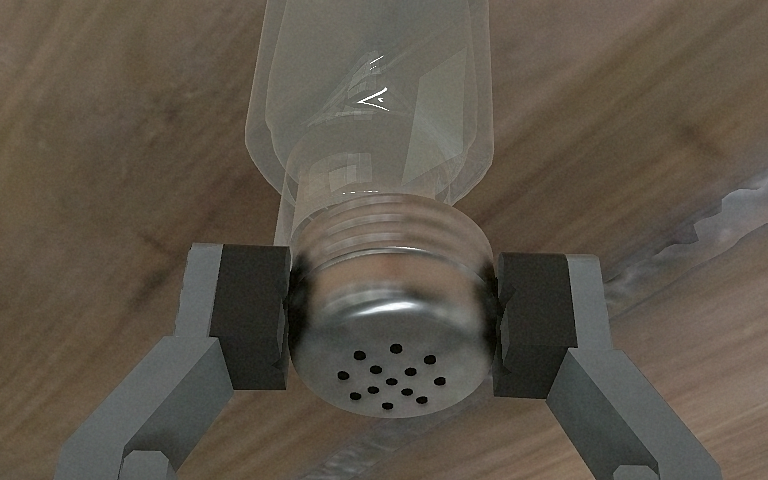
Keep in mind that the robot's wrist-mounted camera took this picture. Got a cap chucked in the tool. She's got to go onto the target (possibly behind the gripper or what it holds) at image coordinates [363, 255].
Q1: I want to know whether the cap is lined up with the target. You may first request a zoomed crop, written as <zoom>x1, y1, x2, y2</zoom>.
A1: <zoom>220, 40, 600, 420</zoom>
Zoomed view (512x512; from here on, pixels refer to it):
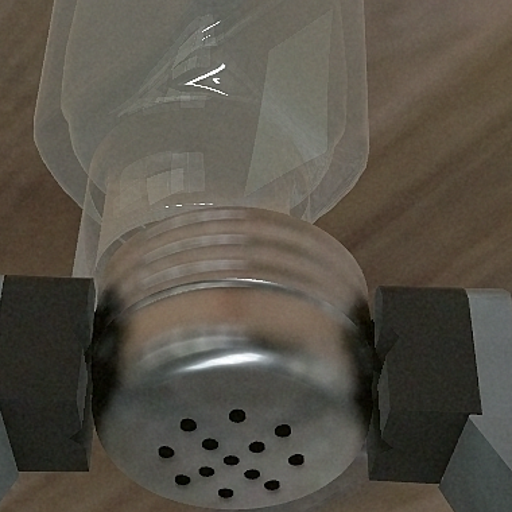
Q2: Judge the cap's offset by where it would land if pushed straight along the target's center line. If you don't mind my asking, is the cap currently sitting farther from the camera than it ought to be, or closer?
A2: closer
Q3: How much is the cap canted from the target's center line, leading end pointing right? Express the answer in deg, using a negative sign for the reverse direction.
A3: -1
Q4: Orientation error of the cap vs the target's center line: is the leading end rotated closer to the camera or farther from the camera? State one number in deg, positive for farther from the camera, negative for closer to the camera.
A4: 0
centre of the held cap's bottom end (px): [232, 306]
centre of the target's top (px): [192, 291]
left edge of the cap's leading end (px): [97, 301]
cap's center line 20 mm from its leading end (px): [231, 441]
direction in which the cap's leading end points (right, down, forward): [0.01, -0.71, 0.70]
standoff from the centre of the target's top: 4.6 mm
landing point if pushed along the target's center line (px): [233, 279]
